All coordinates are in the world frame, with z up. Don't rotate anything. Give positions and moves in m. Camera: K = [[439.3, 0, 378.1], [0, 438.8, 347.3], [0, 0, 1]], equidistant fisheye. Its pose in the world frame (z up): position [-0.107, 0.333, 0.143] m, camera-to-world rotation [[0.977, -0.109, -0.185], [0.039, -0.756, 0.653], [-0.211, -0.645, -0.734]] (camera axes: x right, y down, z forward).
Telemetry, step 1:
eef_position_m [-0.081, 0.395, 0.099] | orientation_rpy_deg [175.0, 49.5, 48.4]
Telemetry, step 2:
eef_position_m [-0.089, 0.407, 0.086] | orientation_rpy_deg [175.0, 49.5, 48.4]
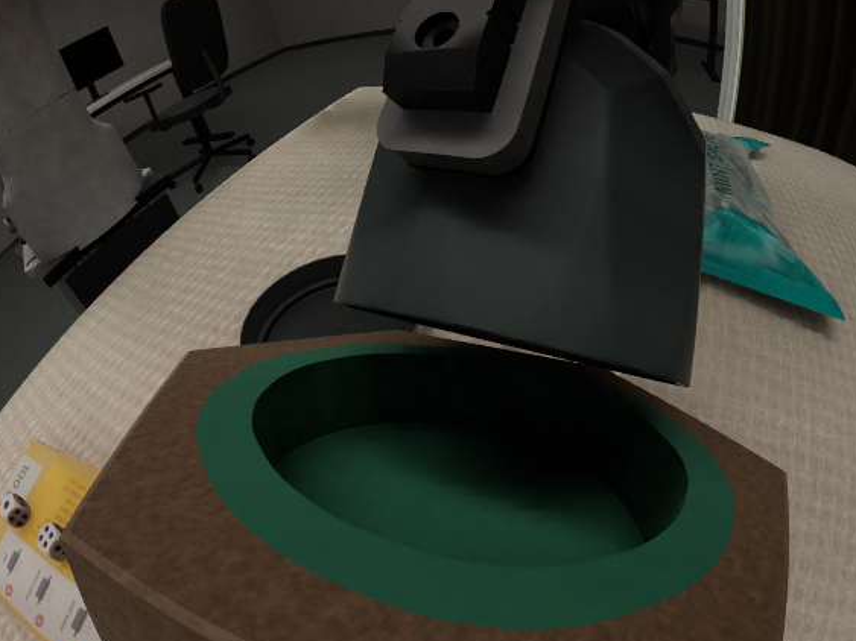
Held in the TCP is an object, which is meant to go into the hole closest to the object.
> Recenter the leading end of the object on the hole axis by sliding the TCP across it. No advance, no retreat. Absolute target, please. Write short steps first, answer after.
Now at [-0.089, 0.407, 0.086]
Move by [-0.006, -0.010, 0.009]
x: -0.089 - 0.006 = -0.095
y: 0.407 - 0.010 = 0.397
z: 0.086 + 0.009 = 0.095
So: [-0.095, 0.397, 0.095]

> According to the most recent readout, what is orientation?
[175.0, 49.5, 48.4]

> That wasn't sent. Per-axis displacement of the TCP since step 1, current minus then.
[-0.008, 0.012, -0.013]
